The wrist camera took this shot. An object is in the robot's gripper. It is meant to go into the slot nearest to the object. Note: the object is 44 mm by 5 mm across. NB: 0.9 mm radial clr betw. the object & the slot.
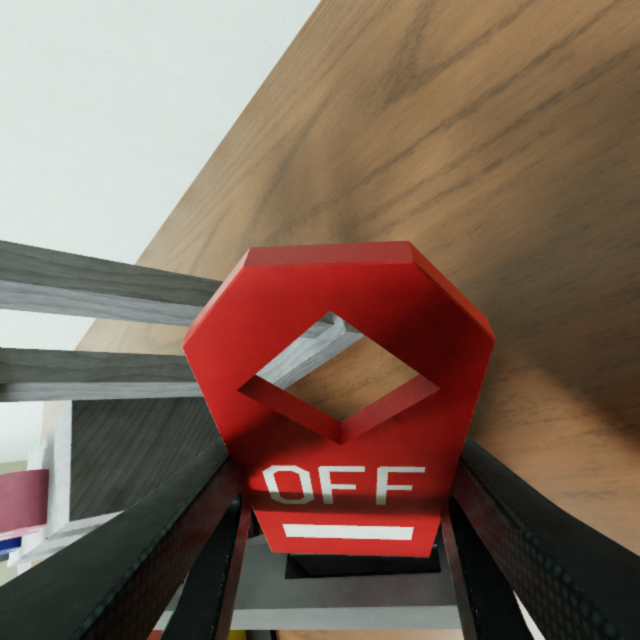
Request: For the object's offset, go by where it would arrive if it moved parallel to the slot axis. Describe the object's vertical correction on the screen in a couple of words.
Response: Move it down
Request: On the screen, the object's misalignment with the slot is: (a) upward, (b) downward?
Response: (a) upward
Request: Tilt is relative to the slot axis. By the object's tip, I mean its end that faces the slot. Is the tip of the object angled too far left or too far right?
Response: Too far left
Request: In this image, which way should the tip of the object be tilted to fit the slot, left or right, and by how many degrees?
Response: Right, 16.0 degrees
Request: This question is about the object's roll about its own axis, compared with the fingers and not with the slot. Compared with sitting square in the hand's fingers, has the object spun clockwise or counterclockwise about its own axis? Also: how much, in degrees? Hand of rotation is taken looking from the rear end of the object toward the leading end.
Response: clockwise, 0.8 degrees
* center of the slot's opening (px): (358,562)
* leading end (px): (349,545)
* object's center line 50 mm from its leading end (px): (342,450)
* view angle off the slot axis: 23.8 degrees
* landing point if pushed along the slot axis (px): (356,553)
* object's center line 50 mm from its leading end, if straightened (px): (275,453)
